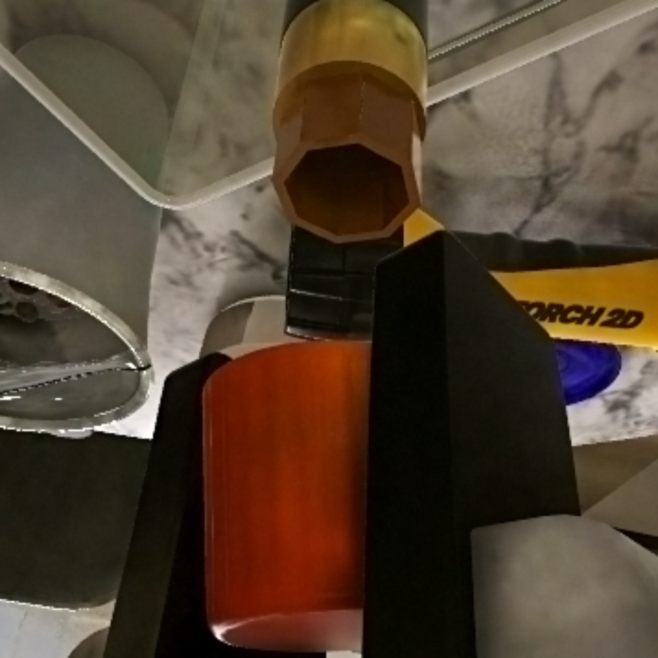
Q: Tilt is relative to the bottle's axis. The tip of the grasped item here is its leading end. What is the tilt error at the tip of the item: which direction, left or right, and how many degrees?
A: Left, 5°
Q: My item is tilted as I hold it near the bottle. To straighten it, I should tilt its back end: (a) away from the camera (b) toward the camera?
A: b
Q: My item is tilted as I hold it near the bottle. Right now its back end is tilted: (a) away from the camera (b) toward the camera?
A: a
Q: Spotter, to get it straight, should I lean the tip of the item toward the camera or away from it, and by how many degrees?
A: Away from the camera, 6°
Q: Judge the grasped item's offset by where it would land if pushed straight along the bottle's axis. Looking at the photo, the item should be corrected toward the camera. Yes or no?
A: No
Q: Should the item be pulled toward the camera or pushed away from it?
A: pushed
